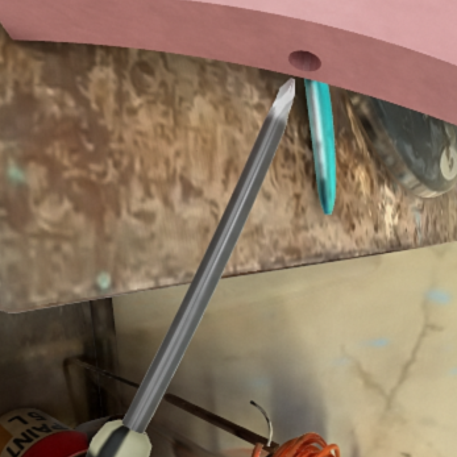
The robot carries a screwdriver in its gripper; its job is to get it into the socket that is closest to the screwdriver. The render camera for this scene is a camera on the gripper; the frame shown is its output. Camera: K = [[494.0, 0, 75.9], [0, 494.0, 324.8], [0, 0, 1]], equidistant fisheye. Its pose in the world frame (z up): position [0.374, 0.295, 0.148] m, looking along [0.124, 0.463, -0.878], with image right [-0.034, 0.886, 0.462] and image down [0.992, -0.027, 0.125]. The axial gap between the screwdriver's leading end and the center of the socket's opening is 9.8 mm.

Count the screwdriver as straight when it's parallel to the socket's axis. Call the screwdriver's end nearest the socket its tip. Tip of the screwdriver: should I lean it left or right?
Left.
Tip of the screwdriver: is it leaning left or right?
Right.
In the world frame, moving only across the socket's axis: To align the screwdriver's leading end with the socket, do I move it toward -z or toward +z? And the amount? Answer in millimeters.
1.2 mm -z
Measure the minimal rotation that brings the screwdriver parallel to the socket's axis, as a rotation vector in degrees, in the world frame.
[-2, -7, 6]
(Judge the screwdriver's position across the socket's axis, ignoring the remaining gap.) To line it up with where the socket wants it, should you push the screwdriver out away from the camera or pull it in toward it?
Push out
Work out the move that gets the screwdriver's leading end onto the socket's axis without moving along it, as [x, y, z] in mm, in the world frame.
[1.4, 4.4, -1.2]
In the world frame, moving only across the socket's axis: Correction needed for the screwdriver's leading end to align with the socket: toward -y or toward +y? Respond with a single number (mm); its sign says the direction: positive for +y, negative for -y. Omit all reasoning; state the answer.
4.4
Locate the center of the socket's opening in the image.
[304, 61]
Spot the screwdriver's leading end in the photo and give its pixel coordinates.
[292, 79]
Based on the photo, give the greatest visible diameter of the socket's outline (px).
34
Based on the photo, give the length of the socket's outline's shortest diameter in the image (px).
20
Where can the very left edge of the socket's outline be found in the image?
[288, 57]
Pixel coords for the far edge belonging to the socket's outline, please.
[303, 70]
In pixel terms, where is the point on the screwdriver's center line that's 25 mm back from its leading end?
[259, 161]
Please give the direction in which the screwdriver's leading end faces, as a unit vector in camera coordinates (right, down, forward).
[0.44, -0.90, -0.04]
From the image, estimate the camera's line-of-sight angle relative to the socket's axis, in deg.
52
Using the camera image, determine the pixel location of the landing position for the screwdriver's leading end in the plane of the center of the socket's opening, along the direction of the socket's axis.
[297, 49]
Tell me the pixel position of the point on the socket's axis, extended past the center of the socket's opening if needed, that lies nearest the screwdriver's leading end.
[300, 90]
